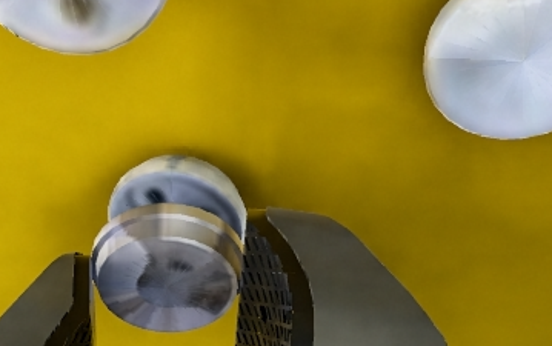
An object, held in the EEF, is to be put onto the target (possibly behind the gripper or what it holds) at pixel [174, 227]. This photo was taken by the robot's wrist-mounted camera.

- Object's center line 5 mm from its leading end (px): (167, 280)
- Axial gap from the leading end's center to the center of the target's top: 13 mm
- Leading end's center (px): (168, 259)
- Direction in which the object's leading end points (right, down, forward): [0.05, -0.74, 0.68]

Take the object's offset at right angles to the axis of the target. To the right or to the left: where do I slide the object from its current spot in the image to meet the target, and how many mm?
To the left, 1 mm

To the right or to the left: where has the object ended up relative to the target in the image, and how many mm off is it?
To the right, 1 mm

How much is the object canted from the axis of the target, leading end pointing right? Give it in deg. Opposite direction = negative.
-11

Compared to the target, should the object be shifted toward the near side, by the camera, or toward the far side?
Toward the far side, 4 mm.

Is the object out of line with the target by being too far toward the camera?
Yes
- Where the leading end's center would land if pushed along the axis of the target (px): (183, 212)
